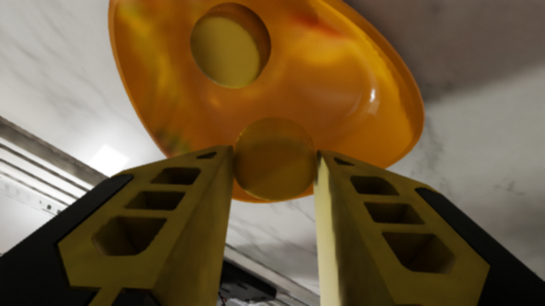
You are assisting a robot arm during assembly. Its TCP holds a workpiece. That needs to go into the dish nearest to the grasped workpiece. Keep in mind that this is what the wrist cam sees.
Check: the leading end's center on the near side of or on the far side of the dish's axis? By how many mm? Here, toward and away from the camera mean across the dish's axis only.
far side, 5.6 mm

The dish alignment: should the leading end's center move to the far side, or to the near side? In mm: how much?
near side, 5.6 mm

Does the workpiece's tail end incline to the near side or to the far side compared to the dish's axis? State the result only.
near side

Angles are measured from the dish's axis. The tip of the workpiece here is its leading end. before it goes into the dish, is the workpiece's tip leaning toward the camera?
no

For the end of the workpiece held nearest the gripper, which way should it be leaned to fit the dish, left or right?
left

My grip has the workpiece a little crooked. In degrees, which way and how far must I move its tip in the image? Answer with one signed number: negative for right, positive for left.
-7°
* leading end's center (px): (275, 152)
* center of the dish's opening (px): (253, 121)
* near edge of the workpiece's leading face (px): (287, 118)
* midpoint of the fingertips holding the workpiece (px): (275, 152)
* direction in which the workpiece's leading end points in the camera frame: [0.03, -0.57, 0.82]
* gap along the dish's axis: 6.0 mm
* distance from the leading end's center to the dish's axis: 12.8 mm
